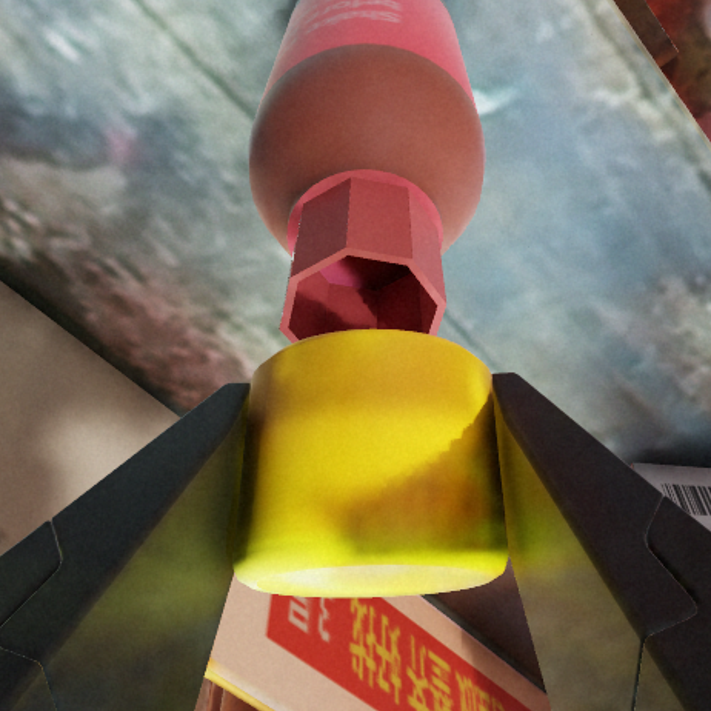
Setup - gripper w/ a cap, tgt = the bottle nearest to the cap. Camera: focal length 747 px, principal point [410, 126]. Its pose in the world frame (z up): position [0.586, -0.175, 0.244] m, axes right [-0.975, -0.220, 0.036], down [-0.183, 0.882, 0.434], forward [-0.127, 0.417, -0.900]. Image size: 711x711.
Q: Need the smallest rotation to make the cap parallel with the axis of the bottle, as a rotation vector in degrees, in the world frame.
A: [26, 6, 0]
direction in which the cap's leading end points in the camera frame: [-0.03, -0.79, 0.61]
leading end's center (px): [372, 370]
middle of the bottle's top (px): [362, 316]
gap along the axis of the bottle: 0.0184 m
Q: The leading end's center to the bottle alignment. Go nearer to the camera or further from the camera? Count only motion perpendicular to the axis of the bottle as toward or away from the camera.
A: further
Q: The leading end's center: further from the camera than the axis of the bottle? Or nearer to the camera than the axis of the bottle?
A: nearer
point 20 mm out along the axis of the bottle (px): [359, 407]
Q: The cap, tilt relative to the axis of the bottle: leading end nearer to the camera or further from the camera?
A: nearer
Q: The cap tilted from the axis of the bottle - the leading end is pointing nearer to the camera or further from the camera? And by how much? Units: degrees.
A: nearer, 26°
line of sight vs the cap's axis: 70°
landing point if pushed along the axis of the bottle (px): [373, 290]
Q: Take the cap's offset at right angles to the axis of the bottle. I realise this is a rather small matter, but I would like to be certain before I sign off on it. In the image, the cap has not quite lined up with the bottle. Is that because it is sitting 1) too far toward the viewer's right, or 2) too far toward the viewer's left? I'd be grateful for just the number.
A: 1
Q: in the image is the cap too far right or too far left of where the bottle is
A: too far right
